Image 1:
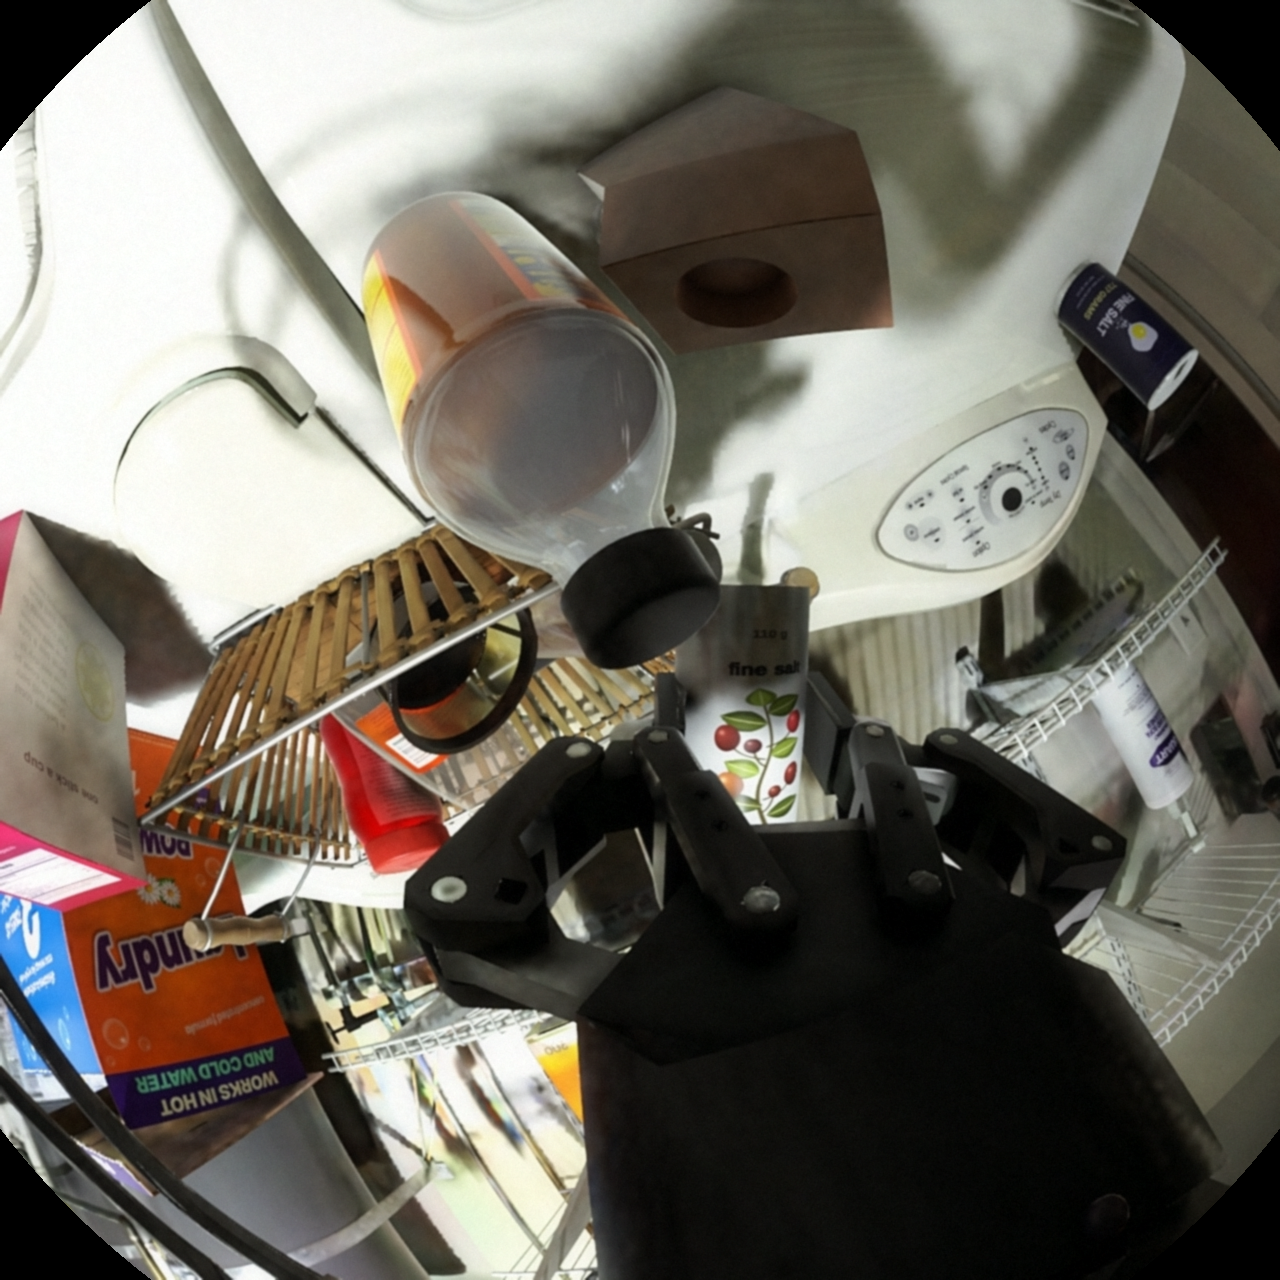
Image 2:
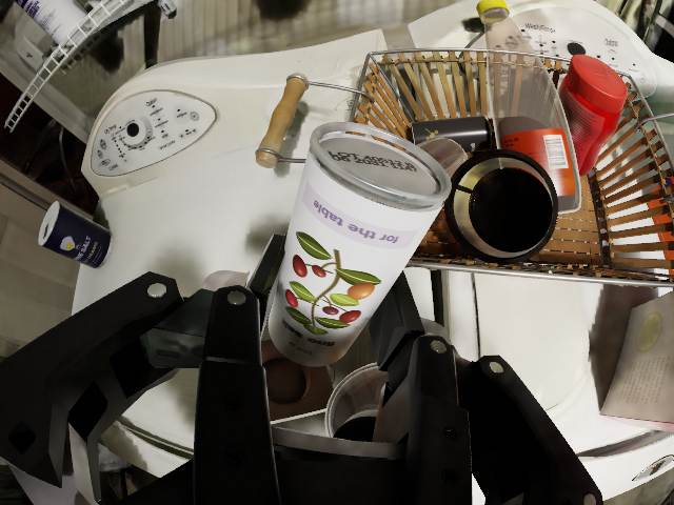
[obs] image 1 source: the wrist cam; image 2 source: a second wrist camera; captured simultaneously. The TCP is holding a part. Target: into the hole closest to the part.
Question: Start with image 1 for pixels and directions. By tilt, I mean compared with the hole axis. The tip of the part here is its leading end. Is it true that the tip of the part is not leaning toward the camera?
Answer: No
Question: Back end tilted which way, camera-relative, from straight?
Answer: Away from the camera.
